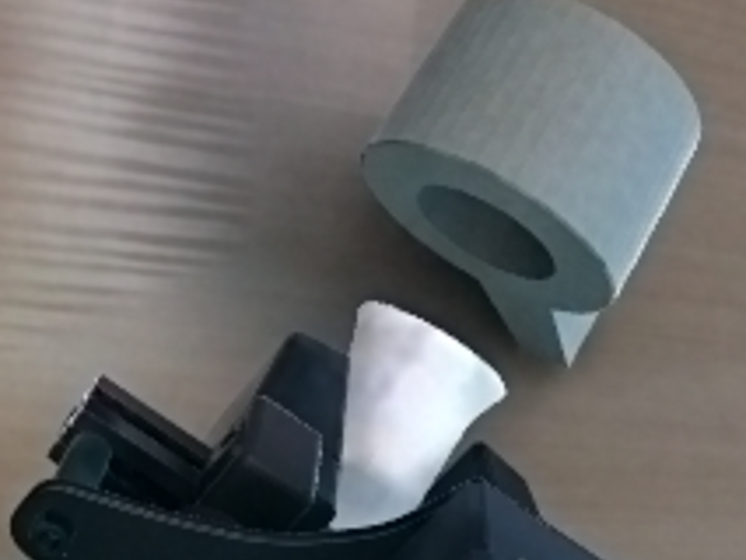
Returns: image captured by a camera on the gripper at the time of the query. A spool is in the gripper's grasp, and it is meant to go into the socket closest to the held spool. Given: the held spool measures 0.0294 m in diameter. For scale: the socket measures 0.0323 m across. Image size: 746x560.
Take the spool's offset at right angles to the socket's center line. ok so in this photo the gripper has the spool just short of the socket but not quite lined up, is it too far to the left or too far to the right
too far to the right
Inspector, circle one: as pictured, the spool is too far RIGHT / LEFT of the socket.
Right
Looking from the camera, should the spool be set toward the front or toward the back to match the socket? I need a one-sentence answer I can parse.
It should be set toward the back.
